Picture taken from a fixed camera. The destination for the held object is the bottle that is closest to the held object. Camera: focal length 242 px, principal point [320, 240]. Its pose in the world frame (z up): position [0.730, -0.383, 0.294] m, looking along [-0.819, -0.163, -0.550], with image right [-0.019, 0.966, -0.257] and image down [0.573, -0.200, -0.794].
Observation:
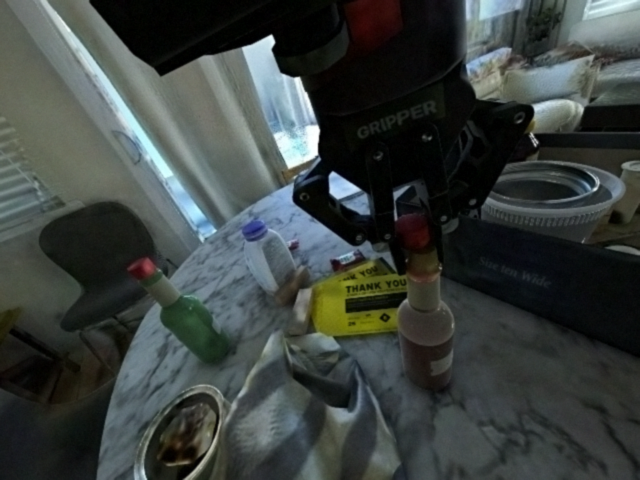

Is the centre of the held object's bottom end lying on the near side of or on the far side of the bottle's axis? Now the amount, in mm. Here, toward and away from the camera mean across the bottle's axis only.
7 mm to the far side
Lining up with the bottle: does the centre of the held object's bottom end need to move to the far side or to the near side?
near side
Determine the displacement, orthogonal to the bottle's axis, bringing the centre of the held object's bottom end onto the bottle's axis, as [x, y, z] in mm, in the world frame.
[8.3, 4.0, 0.0]
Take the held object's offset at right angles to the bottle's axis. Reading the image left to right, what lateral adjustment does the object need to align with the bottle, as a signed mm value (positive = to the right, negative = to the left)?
+6 mm
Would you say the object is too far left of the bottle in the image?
Yes
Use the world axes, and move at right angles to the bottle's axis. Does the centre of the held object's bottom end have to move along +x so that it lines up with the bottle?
yes
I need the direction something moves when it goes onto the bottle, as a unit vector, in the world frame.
[0.00, 0.00, -1.00]
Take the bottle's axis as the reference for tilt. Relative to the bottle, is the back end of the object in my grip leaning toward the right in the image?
No
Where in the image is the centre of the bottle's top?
[421, 246]
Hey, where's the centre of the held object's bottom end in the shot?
[412, 238]
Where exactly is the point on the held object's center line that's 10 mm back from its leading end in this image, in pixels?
[410, 228]
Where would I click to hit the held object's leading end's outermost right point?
[429, 236]
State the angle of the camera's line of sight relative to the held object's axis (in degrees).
49
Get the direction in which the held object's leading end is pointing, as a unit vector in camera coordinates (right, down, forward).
[0.37, 0.74, 0.56]
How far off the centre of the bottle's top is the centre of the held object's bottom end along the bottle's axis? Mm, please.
2 mm
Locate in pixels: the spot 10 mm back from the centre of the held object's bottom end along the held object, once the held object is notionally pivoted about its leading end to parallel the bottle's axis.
[411, 227]
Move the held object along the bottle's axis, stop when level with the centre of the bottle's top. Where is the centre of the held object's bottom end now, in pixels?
[412, 240]
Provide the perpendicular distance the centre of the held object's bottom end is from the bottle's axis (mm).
9
